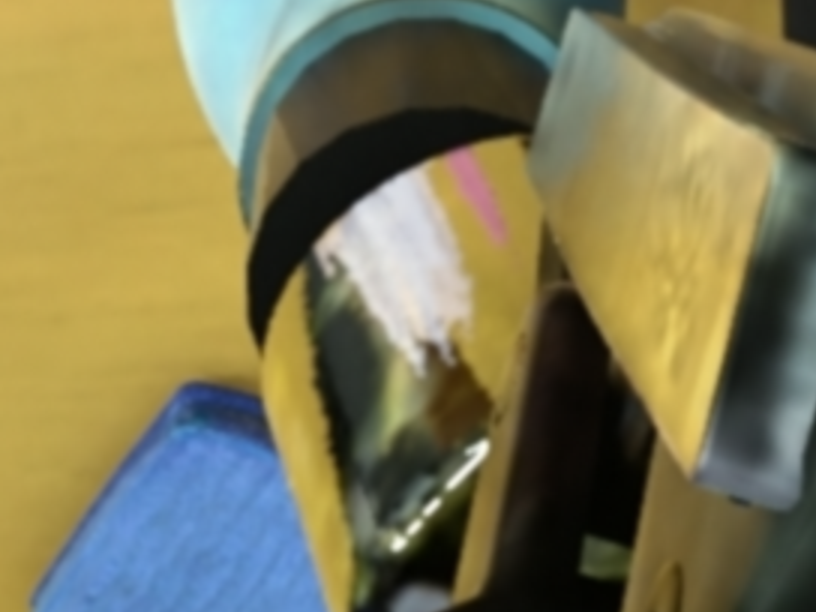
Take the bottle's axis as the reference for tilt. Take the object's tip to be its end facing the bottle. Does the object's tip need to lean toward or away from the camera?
It needs to lean away from the camera.
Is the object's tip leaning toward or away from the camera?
It's leaning toward the camera.
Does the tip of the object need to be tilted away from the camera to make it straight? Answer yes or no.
yes
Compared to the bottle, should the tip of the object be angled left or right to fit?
Right.
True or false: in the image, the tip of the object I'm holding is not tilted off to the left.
False
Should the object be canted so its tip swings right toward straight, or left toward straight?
Right
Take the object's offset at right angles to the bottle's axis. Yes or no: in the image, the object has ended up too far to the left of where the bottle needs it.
No
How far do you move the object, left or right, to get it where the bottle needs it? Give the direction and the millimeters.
4.3 mm left
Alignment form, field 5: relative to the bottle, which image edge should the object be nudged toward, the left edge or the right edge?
Left edge
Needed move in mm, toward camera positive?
-0.7 mm
